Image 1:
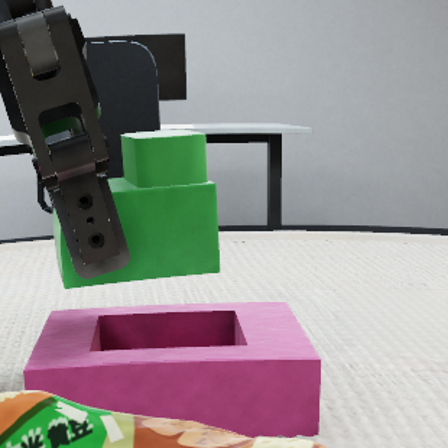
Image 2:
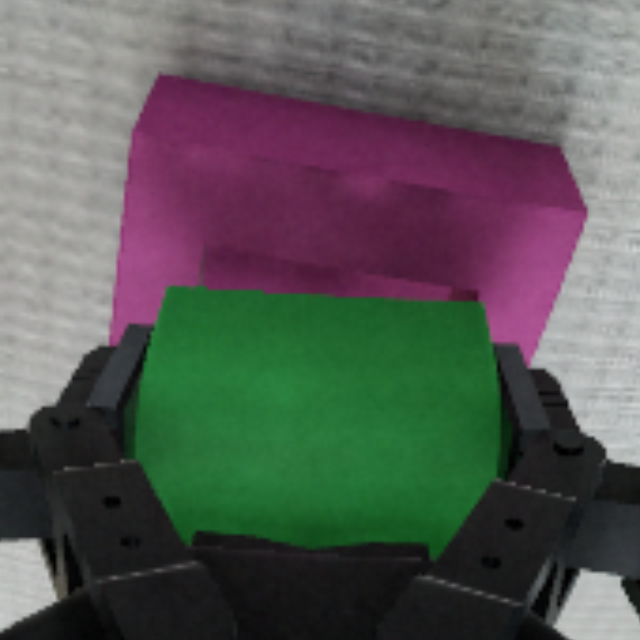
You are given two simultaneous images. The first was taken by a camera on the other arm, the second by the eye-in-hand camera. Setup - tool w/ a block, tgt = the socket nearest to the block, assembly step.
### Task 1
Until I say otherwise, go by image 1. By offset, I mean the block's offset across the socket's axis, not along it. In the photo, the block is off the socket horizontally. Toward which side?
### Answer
The left side
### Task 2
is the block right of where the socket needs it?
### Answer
no
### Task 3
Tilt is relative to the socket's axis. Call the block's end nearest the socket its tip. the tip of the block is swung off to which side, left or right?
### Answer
right
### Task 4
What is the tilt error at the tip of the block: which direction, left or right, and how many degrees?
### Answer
Right, 2°
